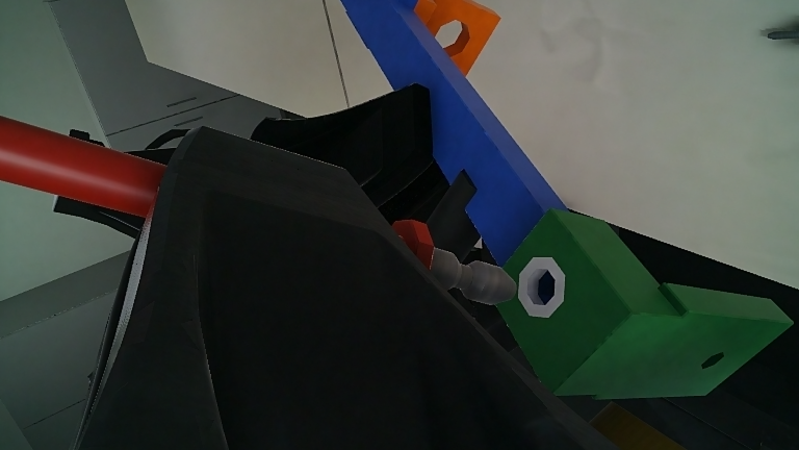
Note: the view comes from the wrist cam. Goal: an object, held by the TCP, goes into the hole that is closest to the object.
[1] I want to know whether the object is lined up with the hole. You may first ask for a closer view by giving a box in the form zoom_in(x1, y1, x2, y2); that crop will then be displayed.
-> zoom_in(370, 80, 740, 450)
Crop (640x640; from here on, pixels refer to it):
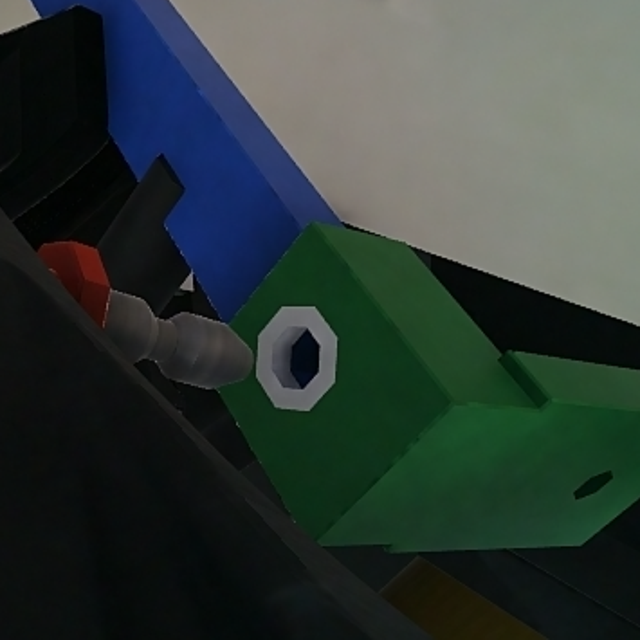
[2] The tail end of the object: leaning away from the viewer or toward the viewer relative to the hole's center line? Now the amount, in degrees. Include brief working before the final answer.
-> If it were straight, the object would be seen about 44° from end-on
It's seen about 51° from end-on
Its tail end leans 51 - 44 = 7° away from the viewer, so its leading end points toward the viewer
So: away, 7 degrees
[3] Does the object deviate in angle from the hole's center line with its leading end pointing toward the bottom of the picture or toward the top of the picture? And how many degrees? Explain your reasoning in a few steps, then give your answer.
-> Leading end at [243, 363]
10 mm back along its center line: [154, 339]
If it were straight, that would be at [160, 354]
The difference has a component of 14.4 px toward the top of the picture
At about 11.79 px/mm, that's 14.4 / 11.79 = 1.2 mm
Its tail end leans asin(1.2 / 10) = 7° that way, so its leading end points toward the bottom of the picture
So: down, 7 degrees
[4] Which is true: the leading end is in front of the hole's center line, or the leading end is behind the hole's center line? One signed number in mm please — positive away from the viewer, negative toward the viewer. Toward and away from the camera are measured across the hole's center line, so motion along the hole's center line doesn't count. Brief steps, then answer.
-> Leading end at [243, 363], hole at [295, 357]
Gap along the axis ≈ 17.2 mm
Pushed straight in, it lands at [365, 377]
Its miss has a component of 71.3 px toward the viewer
Scale that way ≈ 7.75 px/mm
Offset = 71.3 / 7.75 = 9.2 mm
So: -9.2
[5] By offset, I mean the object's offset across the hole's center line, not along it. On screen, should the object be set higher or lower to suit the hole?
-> higher
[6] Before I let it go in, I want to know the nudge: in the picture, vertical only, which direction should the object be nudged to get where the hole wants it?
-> Up
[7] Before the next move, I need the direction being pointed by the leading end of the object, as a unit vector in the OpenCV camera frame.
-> [0.85, 0.26, 0.46]
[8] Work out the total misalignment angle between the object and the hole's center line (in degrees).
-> 9 degrees
